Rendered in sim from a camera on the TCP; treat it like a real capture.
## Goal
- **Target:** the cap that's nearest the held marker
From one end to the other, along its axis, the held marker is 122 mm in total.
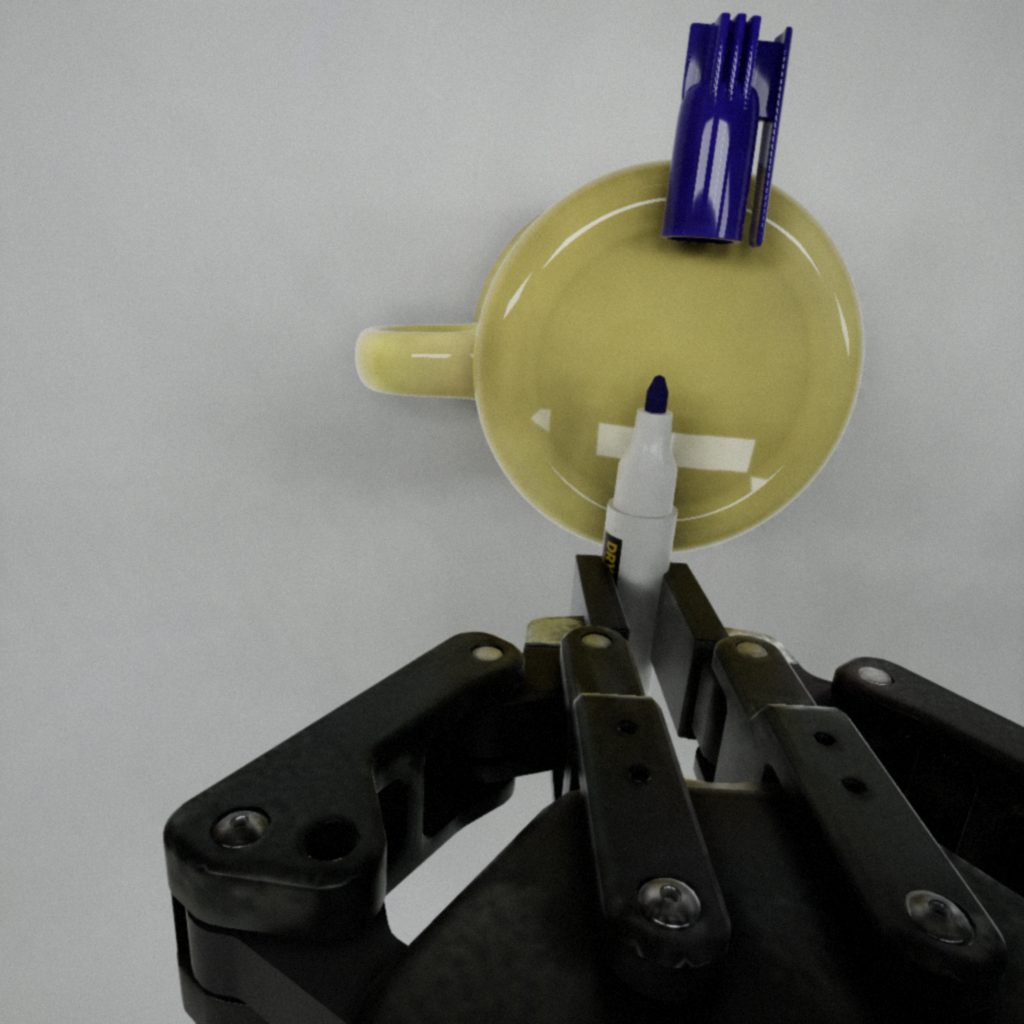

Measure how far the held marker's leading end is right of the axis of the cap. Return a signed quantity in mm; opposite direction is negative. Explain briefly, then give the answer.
Leading end at [660, 374], cap at [700, 240]
Gap along the axis ≈ 26.5 mm
Pushed straight in, it lands at [678, 236]
Its miss has a component of 22.1 px left
Scale that way ≈ 5.19 px/mm
Offset = 22.1 / 5.19 = 4.3 mm
So: -4.3
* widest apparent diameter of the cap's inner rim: 67 px
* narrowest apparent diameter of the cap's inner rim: 5 px
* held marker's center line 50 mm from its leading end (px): [630, 596]
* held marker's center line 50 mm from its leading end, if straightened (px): [629, 600]
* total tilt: 3 deg
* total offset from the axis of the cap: 7.9 mm
